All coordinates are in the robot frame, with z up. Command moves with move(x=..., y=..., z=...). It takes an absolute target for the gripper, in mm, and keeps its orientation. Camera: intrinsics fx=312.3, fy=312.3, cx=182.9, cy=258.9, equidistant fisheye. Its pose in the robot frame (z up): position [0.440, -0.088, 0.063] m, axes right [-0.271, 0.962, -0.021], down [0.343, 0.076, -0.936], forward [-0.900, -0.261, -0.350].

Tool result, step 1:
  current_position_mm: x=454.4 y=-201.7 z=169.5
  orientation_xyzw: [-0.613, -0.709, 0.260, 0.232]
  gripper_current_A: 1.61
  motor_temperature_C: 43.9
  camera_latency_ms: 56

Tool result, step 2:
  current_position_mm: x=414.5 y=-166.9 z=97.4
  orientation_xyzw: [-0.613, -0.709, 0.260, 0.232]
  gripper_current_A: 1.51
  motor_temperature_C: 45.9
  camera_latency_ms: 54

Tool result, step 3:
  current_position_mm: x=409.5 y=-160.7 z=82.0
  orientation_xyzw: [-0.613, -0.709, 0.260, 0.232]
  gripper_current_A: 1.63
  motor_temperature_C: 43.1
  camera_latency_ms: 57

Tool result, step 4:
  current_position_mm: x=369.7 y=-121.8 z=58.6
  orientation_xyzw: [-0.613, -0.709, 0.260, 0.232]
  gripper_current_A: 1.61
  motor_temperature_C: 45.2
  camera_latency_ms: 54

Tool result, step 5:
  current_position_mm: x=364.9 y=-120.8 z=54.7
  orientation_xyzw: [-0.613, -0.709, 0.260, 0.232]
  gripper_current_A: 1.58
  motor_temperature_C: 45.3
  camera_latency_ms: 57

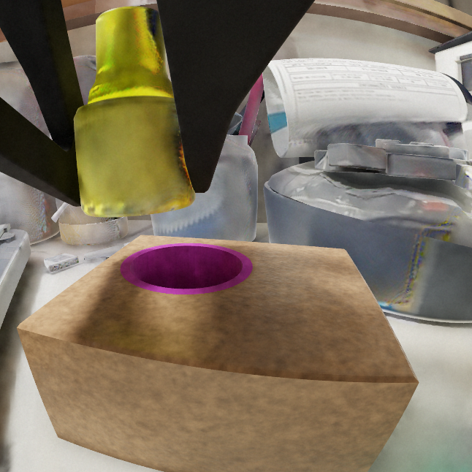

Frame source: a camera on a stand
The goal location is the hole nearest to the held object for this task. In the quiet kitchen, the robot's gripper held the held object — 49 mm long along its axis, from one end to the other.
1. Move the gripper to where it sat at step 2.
move(x=414.5, y=-166.9, z=97.4)

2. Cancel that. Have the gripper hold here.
move(x=364.9, y=-120.8, z=54.7)

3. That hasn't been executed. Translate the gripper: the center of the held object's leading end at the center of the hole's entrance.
move(x=362.2, y=-109.8, z=39.4)
